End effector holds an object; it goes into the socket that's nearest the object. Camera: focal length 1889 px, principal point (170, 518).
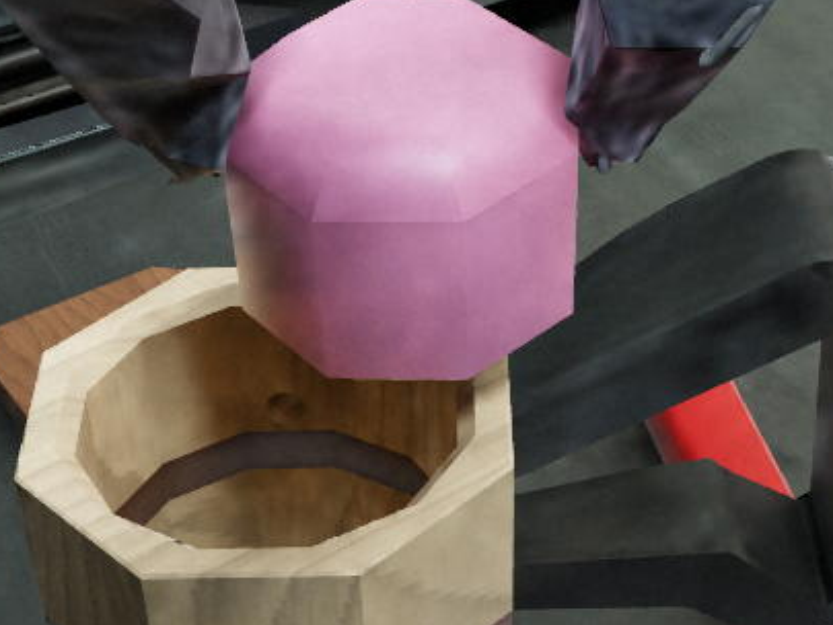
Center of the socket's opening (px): (263, 407)
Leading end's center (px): (412, 306)
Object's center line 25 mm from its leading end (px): (399, 60)
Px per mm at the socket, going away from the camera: 7.3
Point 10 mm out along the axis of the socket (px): (254, 314)
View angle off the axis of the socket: 51°
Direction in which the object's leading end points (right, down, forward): [0.13, 0.66, 0.74]
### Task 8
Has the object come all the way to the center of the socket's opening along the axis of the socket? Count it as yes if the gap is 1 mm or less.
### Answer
No
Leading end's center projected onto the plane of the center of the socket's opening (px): (414, 364)
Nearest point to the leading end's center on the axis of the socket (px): (257, 349)
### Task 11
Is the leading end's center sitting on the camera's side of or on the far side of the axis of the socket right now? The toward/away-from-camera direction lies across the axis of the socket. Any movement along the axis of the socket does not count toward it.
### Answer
Far side
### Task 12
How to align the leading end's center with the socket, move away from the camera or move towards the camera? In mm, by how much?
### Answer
Towards, 5 mm
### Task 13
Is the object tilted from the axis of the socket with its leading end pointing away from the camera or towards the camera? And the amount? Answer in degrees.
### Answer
Away, 6°
